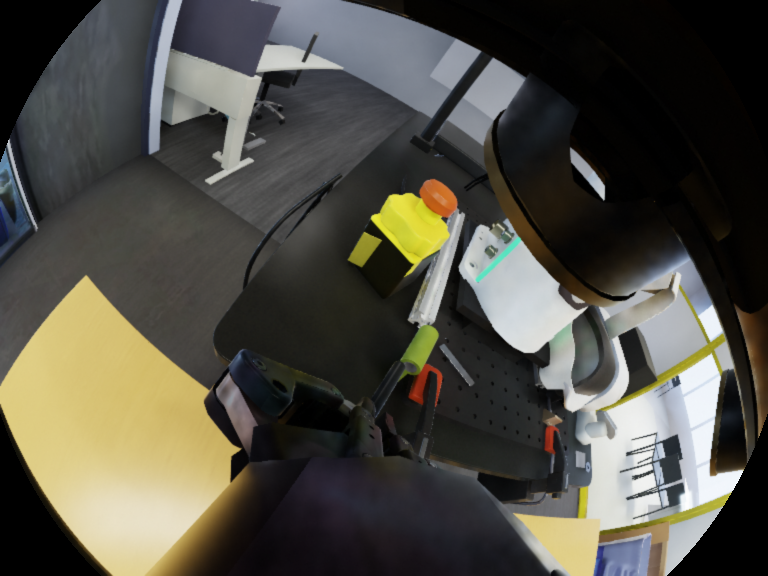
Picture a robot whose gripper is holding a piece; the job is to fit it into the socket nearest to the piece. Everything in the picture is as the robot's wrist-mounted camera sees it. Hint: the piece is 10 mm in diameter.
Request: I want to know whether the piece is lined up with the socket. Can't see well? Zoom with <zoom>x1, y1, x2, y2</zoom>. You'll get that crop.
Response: <zoom>350, 320, 450, 420</zoom>
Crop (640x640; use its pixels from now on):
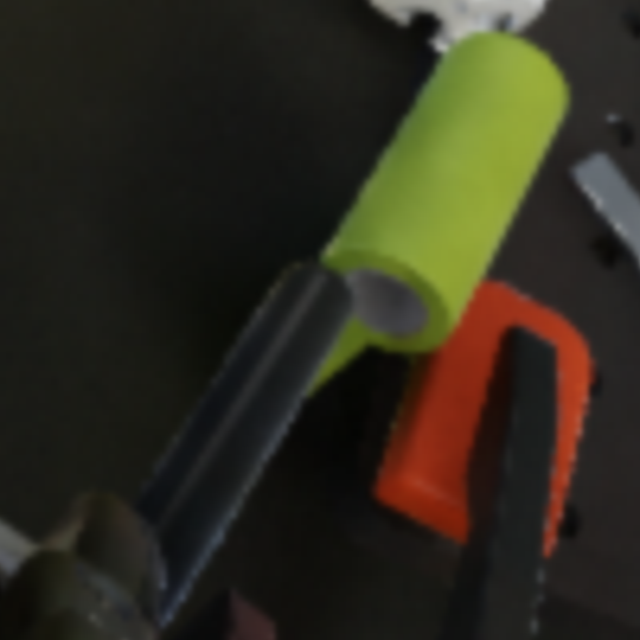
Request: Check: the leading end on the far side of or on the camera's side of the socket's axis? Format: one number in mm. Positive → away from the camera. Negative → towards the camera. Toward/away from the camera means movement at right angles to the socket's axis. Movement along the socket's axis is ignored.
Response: -2.0
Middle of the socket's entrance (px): (382, 302)
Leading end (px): (326, 281)
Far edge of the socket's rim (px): (369, 324)
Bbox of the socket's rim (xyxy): [343, 271, 423, 332]
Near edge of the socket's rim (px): (396, 280)
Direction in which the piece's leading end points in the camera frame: [0.45, -0.50, 0.74]
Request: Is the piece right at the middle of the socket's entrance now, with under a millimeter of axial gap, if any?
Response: No
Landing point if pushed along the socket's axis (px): (335, 265)
